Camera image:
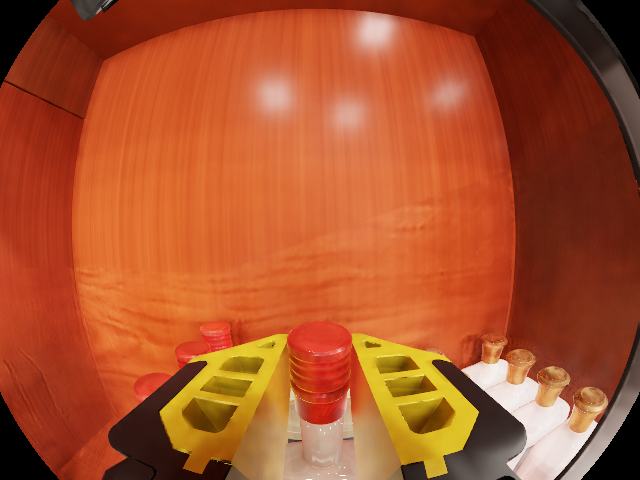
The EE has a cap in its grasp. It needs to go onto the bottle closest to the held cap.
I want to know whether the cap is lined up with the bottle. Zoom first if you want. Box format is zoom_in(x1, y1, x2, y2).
zoom_in(220, 300, 400, 480)
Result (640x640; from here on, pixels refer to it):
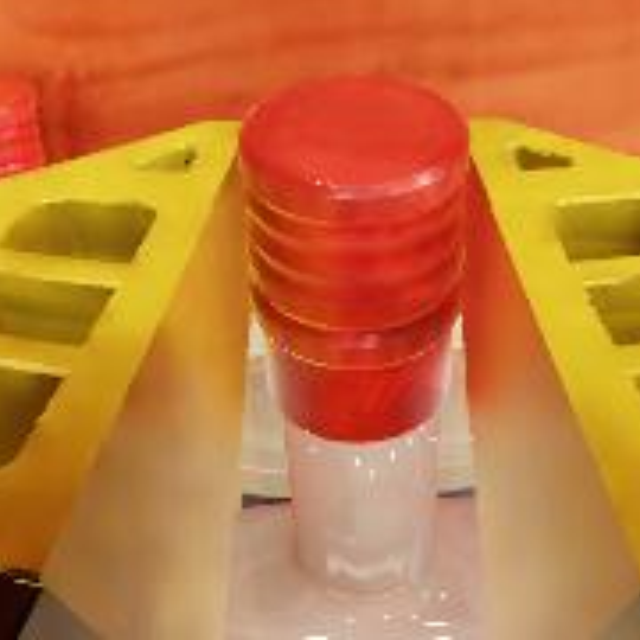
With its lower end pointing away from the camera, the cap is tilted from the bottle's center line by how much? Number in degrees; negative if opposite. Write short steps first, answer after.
If it were straight, the cap would be seen about 49° from end-on
It's seen about 42° from end-on
Its tail end leans 49 - 42 = 7° closer to the camera, so its lower end points farther from the camera
Answer: 7
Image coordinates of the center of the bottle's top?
(360, 391)
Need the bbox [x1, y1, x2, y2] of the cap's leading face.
[268, 322, 448, 446]
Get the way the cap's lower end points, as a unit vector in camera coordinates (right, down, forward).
[0.02, 0.99, 0.15]
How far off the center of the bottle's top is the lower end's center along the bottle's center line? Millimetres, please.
1.5 mm
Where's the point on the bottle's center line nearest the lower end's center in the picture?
(360, 382)
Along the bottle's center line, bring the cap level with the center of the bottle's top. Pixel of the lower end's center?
(359, 390)
